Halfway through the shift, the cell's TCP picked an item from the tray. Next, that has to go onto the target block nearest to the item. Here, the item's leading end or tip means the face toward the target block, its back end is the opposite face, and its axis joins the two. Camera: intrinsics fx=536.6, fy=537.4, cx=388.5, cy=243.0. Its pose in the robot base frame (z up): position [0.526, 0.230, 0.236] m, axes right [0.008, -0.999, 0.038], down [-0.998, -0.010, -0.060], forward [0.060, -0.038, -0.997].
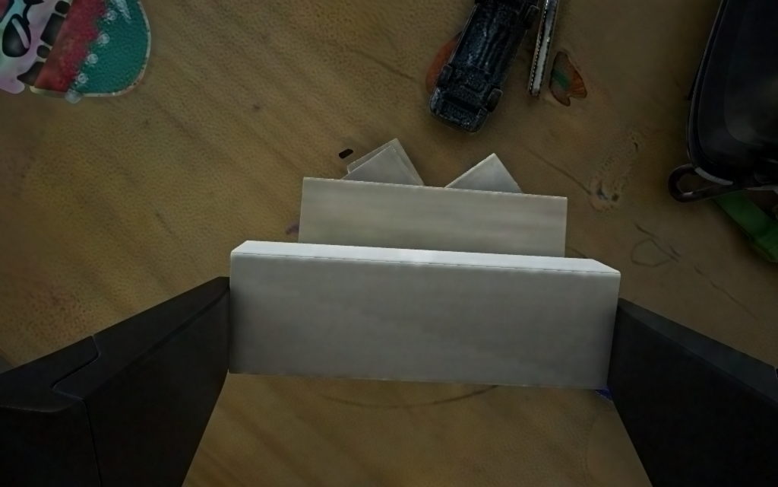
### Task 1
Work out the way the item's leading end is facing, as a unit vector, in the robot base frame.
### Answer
[0.22, 0.00, -0.98]
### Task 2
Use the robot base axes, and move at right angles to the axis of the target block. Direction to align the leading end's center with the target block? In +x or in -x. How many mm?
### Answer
+x, 19.1 mm
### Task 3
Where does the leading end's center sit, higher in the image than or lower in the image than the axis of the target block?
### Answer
lower
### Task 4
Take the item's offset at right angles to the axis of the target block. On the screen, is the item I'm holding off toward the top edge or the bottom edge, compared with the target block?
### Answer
bottom
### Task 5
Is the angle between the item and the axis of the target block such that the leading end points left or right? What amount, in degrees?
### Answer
0 degrees
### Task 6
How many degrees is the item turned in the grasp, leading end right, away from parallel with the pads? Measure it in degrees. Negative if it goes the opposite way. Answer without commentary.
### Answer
0
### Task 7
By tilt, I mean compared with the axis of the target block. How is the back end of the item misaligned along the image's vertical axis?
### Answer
Tilted down
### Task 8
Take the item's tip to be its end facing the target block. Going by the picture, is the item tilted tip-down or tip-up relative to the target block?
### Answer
tip-up
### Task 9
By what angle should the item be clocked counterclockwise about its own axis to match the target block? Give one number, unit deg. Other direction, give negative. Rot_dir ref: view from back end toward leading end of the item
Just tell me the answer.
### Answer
-1
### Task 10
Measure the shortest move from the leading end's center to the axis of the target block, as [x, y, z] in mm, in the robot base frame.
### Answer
[19.1, -7.2, 0.0]
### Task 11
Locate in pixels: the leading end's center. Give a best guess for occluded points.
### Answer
x=418, y=303
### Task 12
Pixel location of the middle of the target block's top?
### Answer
x=433, y=229
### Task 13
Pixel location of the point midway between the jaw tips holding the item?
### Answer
x=411, y=310
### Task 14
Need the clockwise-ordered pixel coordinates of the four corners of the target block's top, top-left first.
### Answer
x=302, y=175, x=569, y=195, x=564, y=284, x=294, y=264
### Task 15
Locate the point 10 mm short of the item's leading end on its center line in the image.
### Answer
x=422, y=317
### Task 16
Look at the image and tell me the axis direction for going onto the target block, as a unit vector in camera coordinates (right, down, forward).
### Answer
[-0.04, 0.06, 1.00]
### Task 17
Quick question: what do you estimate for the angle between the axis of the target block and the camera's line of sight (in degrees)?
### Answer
9 degrees
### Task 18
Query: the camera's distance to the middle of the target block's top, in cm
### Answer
15.1 cm
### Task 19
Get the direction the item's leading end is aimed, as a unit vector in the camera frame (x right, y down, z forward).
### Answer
[-0.03, -0.16, 0.99]
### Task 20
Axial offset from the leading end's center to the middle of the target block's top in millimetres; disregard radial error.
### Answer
Can't tell exactly from nearly end-on: probably 26 to 42 mm. A look from the side would settle it.
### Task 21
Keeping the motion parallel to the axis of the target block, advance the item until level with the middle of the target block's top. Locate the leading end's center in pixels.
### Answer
x=407, y=298
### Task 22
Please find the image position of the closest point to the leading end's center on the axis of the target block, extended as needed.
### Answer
x=450, y=217
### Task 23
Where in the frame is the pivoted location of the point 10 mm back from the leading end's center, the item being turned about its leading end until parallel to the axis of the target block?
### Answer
x=422, y=306
